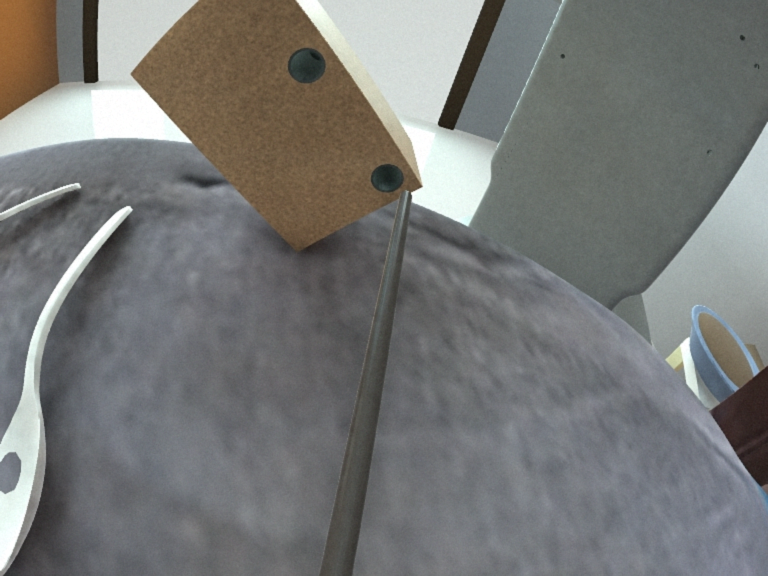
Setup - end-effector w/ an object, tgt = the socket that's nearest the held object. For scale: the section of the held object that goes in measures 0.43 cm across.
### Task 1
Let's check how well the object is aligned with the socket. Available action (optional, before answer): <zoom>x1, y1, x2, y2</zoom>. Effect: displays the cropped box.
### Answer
<zoom>330, 120, 460, 250</zoom>
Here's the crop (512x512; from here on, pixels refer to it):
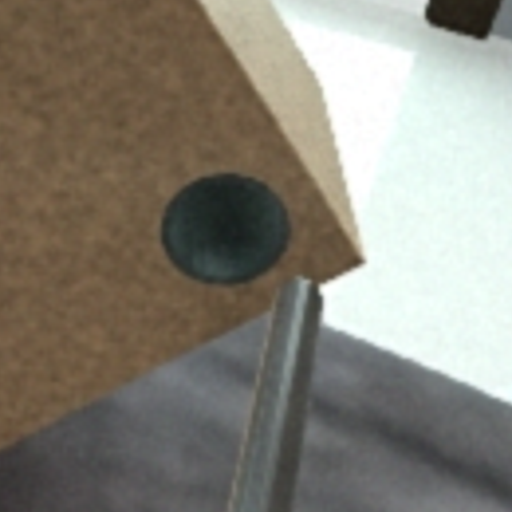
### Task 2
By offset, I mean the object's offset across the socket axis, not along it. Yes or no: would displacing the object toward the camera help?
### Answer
No
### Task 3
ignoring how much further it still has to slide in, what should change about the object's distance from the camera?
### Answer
make it farther
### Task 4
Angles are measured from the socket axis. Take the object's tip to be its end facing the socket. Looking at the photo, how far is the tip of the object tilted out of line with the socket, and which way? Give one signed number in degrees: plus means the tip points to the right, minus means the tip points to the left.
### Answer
10°
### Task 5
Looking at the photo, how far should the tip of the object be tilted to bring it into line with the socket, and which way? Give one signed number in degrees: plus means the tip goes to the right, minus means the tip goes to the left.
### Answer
-10°
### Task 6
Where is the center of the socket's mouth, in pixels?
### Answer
(225, 230)
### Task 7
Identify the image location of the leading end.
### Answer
(300, 294)
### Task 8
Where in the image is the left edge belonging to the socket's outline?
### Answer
(170, 237)
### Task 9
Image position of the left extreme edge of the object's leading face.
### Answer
(275, 294)
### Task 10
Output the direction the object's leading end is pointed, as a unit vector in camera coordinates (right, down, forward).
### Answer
[0.14, -0.71, 0.69]
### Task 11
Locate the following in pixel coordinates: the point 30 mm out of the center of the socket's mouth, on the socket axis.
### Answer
(241, 430)
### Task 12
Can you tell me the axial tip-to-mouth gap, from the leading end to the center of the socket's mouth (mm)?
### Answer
14 mm
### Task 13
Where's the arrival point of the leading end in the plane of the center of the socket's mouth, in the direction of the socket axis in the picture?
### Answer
(287, 213)
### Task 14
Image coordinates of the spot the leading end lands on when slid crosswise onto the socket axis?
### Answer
(232, 312)
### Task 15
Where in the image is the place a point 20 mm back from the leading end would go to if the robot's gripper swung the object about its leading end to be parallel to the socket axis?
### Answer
(323, 443)
